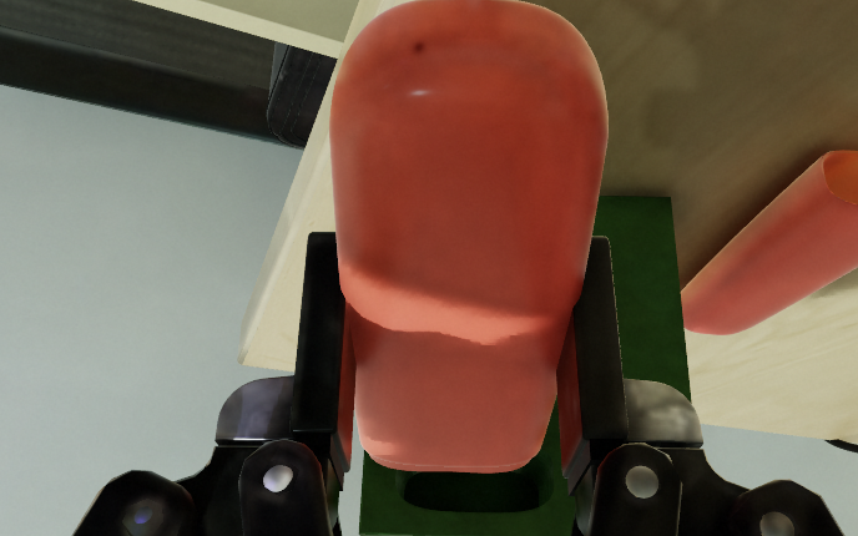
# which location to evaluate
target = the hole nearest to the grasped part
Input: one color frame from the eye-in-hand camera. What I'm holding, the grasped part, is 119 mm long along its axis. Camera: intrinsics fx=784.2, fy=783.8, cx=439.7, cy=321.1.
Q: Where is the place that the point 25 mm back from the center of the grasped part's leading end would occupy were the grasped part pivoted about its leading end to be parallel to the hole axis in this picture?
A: (450, 408)
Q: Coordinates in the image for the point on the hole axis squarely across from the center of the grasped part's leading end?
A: (478, 448)
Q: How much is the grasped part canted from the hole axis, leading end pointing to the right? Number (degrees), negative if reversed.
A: -1
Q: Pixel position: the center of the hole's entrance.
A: (474, 474)
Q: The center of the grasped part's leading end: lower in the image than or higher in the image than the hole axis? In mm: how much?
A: Higher, 2.6 mm
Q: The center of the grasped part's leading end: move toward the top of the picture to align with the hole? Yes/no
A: No
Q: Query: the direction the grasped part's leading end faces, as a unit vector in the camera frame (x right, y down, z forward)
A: [-0.01, 0.53, 0.85]
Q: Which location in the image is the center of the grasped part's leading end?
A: (450, 437)
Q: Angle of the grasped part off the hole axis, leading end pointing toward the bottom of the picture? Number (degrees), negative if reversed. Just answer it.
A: +9
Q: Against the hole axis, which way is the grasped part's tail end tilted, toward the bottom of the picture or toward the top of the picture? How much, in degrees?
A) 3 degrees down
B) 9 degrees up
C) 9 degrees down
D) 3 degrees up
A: B
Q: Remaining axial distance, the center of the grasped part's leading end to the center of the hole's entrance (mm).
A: Unclear when looking along the axis: probably 19 to 42 mm. A look from the side would settle it.
